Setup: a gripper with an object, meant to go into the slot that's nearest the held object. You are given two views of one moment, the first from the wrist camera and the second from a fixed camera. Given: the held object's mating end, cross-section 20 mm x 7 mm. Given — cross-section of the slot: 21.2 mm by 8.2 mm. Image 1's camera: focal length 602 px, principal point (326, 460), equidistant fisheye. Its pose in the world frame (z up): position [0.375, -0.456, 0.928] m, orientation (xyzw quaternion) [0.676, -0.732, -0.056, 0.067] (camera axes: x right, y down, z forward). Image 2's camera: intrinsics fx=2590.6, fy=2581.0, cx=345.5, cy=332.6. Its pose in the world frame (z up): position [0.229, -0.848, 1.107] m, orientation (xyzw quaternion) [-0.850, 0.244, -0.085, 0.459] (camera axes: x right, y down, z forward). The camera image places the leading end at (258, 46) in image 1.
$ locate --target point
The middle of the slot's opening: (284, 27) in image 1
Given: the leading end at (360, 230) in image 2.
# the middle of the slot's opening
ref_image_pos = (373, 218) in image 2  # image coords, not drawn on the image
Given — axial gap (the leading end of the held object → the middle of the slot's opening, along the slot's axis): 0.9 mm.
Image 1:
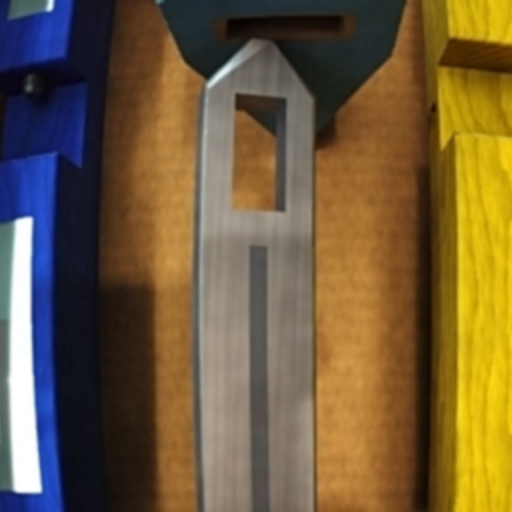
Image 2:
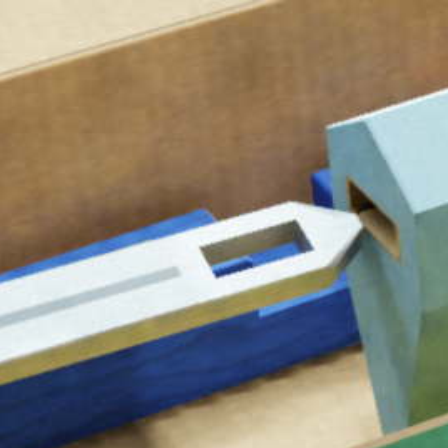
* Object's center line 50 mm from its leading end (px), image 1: (253, 308)
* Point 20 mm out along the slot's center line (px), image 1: (284, 126)
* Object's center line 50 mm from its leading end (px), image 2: (131, 295)
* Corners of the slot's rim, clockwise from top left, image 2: (348, 178), (395, 224), (398, 259), (351, 212)
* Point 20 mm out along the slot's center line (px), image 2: (283, 247)
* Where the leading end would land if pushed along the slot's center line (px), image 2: (364, 228)
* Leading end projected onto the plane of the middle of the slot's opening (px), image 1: (258, 42)
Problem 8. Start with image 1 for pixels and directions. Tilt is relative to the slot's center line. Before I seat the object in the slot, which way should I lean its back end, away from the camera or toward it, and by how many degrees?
Away from the camera, by 2 degrees.
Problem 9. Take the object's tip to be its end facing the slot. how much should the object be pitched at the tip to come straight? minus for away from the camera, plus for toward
+2°
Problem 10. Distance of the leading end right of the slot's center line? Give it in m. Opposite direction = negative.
-0.0045
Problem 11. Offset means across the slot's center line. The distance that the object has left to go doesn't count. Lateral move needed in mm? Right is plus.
4.5 mm
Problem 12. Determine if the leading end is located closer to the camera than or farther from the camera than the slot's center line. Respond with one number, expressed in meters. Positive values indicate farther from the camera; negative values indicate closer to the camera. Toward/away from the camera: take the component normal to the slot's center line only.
0.0053
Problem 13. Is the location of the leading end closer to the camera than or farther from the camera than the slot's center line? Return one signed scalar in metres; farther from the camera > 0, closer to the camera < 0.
0.0053
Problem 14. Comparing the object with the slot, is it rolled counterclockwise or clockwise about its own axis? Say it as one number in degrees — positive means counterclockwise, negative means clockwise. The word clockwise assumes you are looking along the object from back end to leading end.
-18
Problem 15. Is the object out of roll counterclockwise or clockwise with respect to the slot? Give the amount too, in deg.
Clockwise, 18°
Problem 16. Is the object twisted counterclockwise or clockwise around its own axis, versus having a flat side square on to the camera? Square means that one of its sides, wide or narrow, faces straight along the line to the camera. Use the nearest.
Clockwise
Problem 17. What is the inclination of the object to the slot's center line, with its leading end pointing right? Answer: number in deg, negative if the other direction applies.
1
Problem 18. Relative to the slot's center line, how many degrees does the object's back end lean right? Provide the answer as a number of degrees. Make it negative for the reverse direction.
-1
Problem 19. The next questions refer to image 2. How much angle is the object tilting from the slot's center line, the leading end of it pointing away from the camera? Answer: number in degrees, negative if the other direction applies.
1
